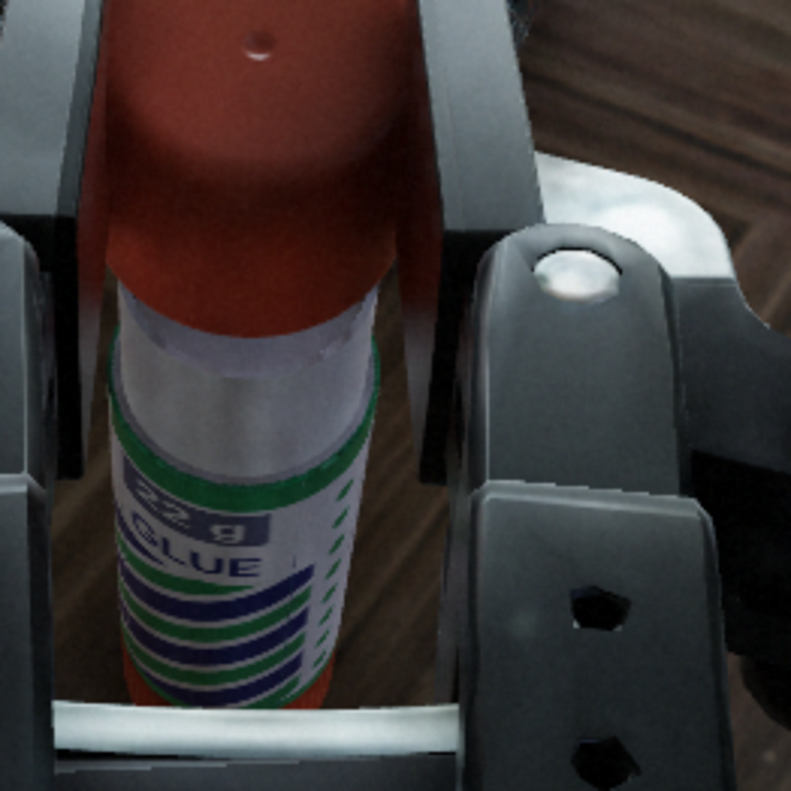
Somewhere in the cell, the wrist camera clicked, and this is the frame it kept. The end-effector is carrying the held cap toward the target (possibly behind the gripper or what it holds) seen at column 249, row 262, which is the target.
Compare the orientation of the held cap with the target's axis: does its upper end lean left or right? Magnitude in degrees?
right, 1°
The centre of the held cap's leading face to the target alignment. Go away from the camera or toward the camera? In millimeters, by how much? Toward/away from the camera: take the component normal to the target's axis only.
away, 3 mm
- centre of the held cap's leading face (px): (248, 200)
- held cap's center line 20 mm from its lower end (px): (258, 56)
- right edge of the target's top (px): (381, 269)
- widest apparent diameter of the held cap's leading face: 318 px
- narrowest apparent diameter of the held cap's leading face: 267 px
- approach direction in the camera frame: [-0.07, 0.54, 0.84]
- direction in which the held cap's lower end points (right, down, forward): [-0.07, 0.54, 0.84]
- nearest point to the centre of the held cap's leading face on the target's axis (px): (254, 173)
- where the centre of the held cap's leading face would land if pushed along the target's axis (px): (244, 288)
